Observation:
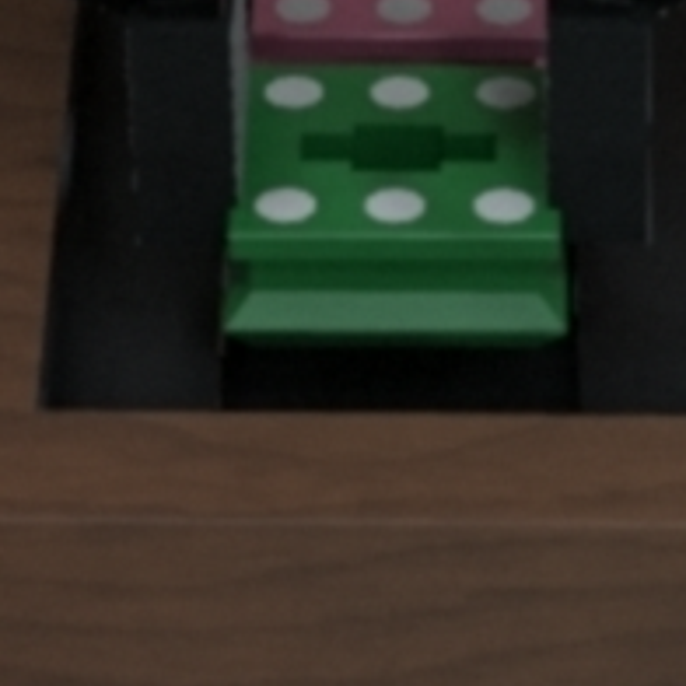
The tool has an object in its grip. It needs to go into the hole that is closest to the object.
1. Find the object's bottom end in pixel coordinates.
(398, 267)
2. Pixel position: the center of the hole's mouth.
(399, 317)
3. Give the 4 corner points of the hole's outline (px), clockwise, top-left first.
(225, 212), (576, 215), (582, 427), (213, 424)
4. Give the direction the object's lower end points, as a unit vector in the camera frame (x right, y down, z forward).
[0.01, 0.83, 0.56]
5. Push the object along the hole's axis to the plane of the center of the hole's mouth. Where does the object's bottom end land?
(398, 310)
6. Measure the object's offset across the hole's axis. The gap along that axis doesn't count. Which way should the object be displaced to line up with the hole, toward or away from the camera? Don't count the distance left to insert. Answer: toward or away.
toward
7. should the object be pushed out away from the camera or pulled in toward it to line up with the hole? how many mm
pulled in toward the camera, 1 mm
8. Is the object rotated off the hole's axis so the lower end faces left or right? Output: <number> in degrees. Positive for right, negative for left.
1
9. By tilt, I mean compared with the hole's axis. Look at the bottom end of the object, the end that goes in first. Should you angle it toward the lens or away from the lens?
away
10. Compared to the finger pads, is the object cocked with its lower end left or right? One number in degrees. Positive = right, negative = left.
0
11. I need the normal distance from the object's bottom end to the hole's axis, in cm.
0.1 cm
